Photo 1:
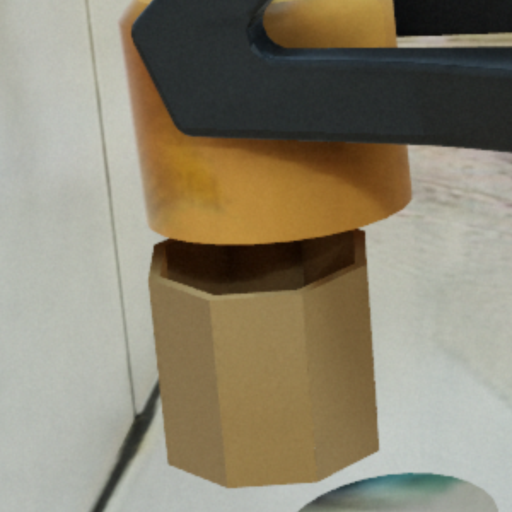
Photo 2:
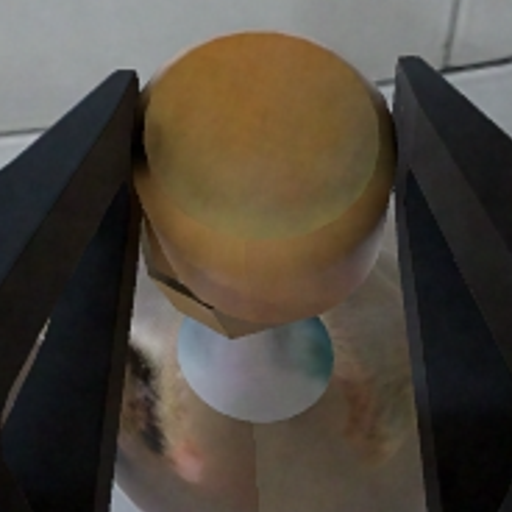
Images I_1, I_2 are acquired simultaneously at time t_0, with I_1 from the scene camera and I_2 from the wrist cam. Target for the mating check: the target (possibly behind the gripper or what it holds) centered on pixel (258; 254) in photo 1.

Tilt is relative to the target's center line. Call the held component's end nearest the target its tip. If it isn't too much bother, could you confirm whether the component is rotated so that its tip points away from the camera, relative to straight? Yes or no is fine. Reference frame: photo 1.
No
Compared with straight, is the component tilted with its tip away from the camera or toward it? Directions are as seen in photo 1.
It's tilted with its tip toward the camera.
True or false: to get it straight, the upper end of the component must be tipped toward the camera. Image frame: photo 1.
True
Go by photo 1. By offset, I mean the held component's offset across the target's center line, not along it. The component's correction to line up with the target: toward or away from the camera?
Toward
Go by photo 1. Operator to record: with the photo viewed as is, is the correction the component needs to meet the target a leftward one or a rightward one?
Leftward
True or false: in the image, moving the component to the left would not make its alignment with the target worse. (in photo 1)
True
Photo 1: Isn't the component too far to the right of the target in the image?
Yes
